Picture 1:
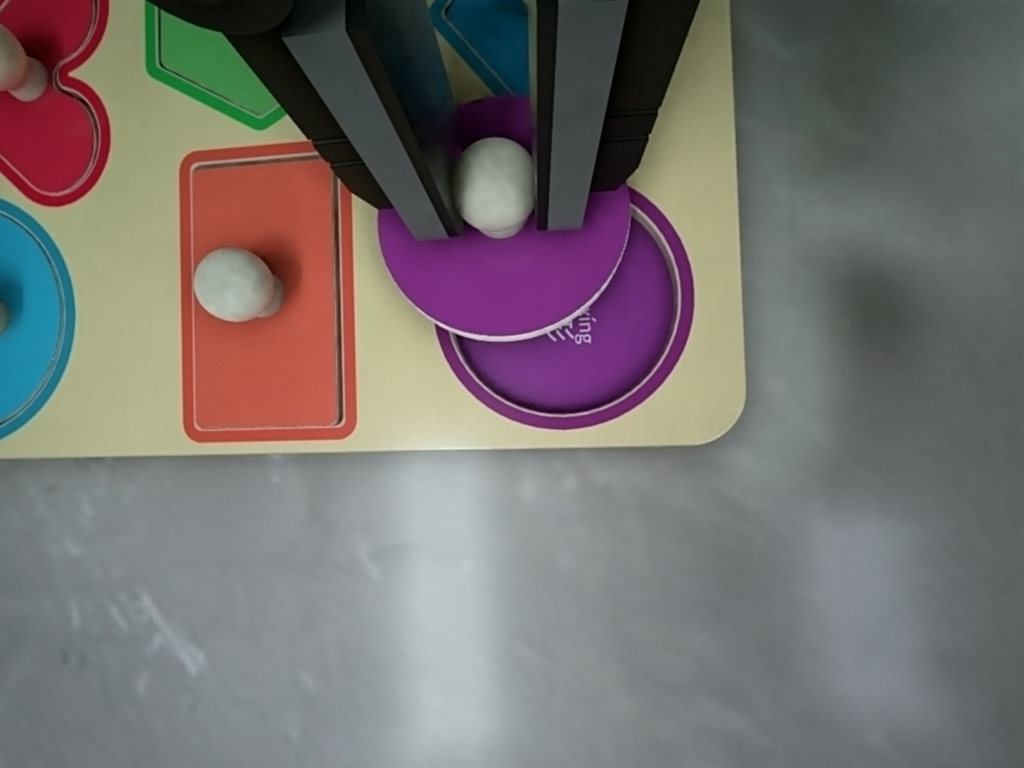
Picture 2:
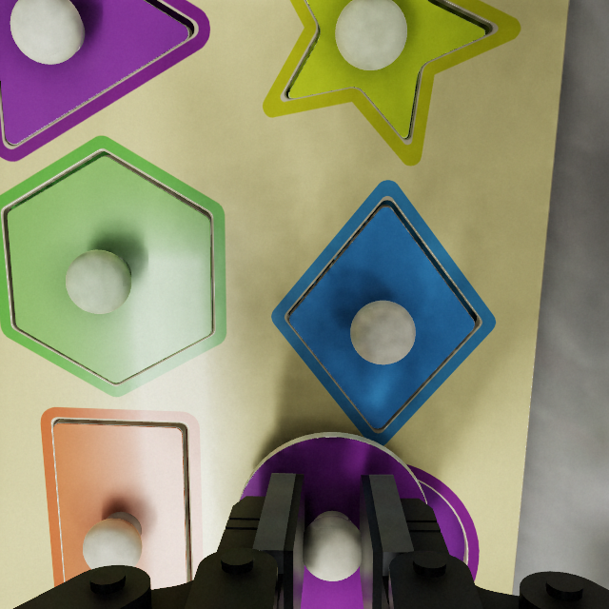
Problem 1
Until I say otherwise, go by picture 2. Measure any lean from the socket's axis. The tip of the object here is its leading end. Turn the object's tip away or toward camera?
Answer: toward
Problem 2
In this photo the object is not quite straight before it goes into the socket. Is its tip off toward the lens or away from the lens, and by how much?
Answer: Away from the lens, 5°
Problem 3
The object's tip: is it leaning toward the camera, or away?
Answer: away
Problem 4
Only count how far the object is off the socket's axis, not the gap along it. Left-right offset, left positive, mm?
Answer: 9.1 mm
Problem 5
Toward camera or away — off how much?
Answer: 12.7 mm toward the camera.
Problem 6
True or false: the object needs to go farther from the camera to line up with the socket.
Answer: True
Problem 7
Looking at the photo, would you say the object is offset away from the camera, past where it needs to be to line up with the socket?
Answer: No
